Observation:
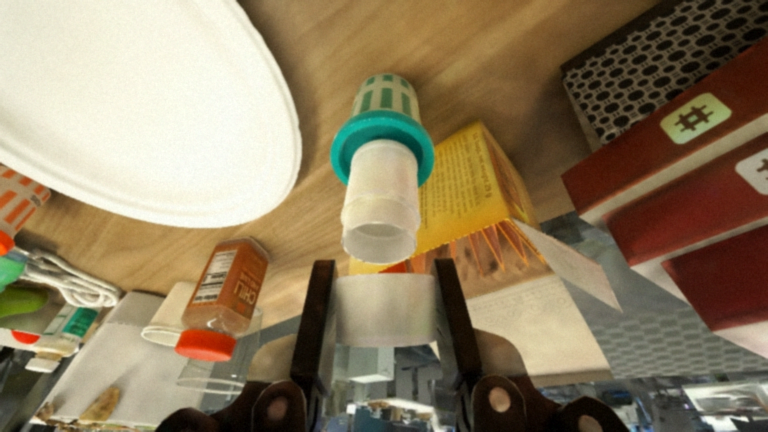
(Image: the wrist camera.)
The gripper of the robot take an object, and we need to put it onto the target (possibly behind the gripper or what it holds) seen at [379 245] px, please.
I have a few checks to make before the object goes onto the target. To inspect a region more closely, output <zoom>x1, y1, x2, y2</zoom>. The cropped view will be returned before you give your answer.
<zoom>260, 170, 490, 400</zoom>
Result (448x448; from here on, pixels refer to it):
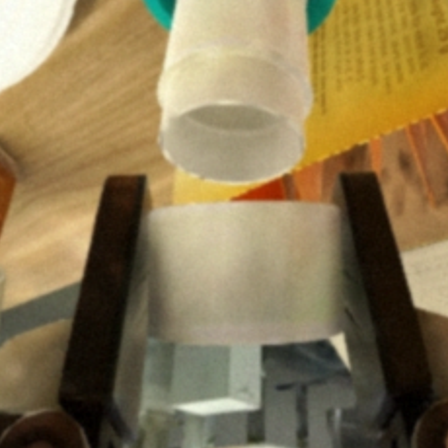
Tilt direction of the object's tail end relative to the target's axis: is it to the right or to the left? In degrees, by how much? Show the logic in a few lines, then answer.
Leading end at [244, 210]
20 mm back along its center line: [247, 335]
If it were straight, that would be at [240, 330]
The difference has a component of 8.0 px to the right
At about 6.37 px/mm, that's 8.0 / 6.37 = 1.3 mm
Its tail end leans asin(1.3 / 20) = 4° that way, so its leading end points to the left
Answer: right, 4 degrees
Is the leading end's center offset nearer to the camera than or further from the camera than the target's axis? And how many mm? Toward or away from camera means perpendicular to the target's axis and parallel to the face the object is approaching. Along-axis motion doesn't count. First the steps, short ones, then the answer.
Leading end at [244, 210], target at [231, 147]
Gap along the axis ≈ 17.5 mm
Pushed straight on, it lands at [247, 128]
Its miss has a component of 19.9 px nearer to the camera
Scale that way ≈ 2.89 px/mm
Offset = 19.9 / 2.89 = 6.9 mm
Answer: nearer, 6.9 mm
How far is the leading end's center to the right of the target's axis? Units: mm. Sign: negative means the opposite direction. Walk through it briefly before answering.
Leading end at [244, 210], target at [231, 147]
Gap along the axis ≈ 17.5 mm
Pushed straight on, it lands at [247, 128]
Its miss has a component of 14.5 px to the right
Scale that way ≈ 5.08 px/mm
Offset = 14.5 / 5.08 = 2.9 mm
Answer: 2.9
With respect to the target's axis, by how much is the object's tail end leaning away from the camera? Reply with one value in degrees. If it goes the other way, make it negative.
22
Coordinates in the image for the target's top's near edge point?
[233, 101]
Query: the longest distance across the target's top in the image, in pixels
147 px
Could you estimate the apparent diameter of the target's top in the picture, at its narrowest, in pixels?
83 px
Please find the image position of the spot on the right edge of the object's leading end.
[338, 208]
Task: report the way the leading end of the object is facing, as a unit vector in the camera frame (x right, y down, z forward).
[-0.02, -0.96, 0.29]
